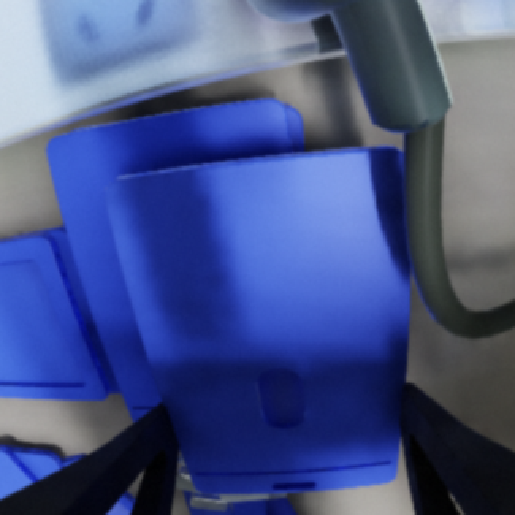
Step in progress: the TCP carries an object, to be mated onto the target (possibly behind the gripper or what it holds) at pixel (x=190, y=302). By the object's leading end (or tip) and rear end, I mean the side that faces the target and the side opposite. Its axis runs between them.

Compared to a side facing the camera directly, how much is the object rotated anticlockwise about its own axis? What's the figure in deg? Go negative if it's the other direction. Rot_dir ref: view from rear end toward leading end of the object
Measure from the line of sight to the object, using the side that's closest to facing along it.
8

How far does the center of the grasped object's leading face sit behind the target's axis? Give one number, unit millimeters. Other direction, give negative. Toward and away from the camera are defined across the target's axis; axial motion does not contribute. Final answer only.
3

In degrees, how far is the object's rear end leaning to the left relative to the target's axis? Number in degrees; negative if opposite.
1
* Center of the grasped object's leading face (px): (278, 362)
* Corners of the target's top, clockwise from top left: (40, 138), (287, 94), (319, 424), (135, 431)
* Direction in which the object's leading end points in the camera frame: [0.05, -0.37, 0.93]
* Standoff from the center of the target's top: 17 mm
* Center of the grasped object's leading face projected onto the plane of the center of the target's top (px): (278, 328)
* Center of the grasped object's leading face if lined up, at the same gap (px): (179, 333)
